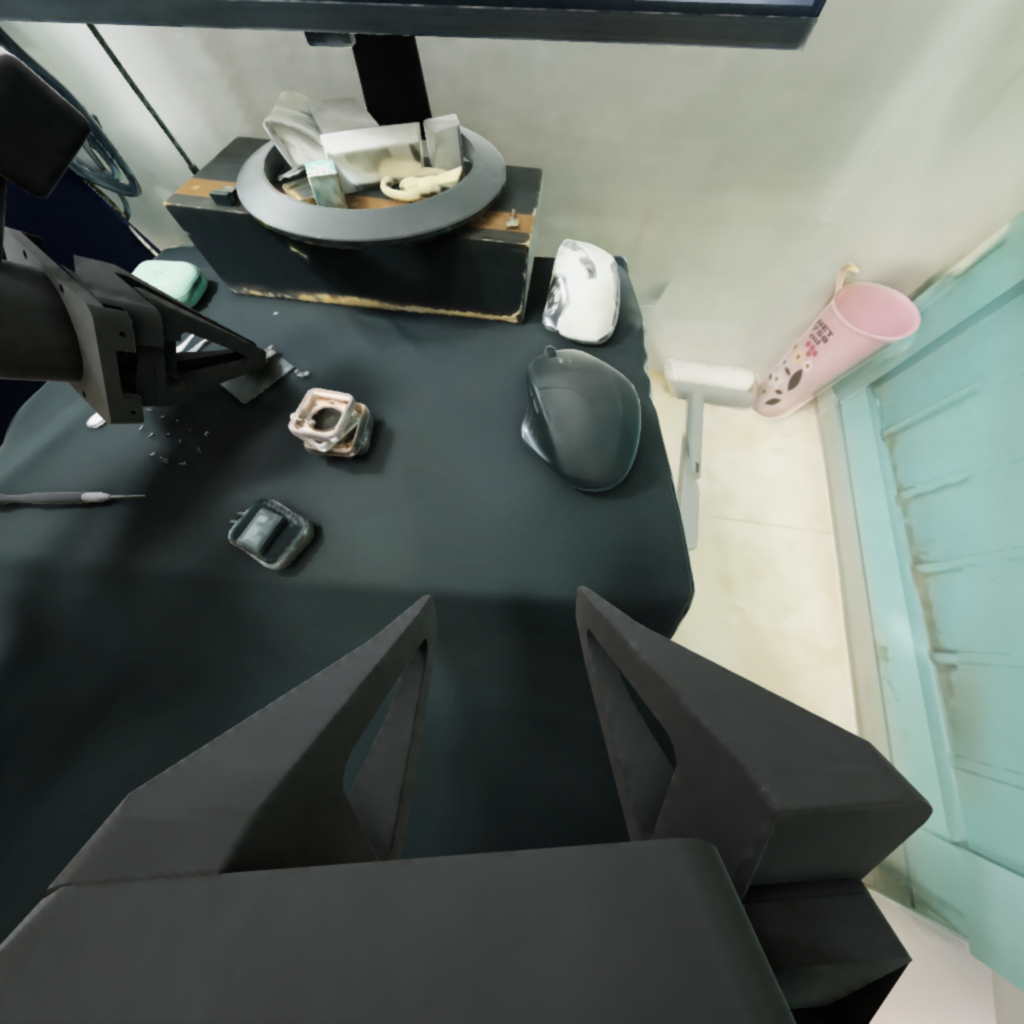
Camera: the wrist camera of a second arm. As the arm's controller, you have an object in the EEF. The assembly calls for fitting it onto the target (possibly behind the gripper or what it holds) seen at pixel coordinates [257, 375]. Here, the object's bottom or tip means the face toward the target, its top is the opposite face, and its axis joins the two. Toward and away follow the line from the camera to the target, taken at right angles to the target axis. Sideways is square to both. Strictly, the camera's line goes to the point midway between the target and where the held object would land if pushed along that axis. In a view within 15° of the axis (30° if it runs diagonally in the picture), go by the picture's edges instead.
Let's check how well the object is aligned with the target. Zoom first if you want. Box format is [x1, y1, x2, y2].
[160, 280, 330, 450]
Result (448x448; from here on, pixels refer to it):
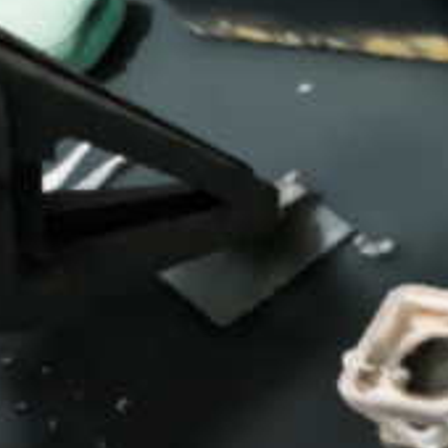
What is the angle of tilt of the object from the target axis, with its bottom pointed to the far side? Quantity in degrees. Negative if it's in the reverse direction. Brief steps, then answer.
If it were straight, the object would be seen about 56° from end-on
It's seen about 55° from end-on
Its top leans 56 - 55 = 1° to the near side, so its bottom points to the far side
Final answer: +1
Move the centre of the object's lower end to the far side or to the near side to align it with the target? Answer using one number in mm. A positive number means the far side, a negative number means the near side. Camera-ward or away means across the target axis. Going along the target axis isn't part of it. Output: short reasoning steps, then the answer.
Bottom at (266, 215), target at (256, 250)
Gap along the axis ≈ 2.0 mm
Pushed straight on, it lands at (270, 220)
Its miss has a component of 17.9 px to the far side
Scale that way ≈ 2.32 px/mm
Offset = 17.9 / 2.32 = 7.7 mm
Final answer: -7.7
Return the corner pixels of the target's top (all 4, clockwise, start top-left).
(155, 272), (287, 178), (354, 228), (221, 328)
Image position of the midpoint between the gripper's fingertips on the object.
(264, 199)
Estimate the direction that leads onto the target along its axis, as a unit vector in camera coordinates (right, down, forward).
[0.00, 0.35, 0.94]
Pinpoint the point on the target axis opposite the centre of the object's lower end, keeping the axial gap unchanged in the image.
(251, 245)
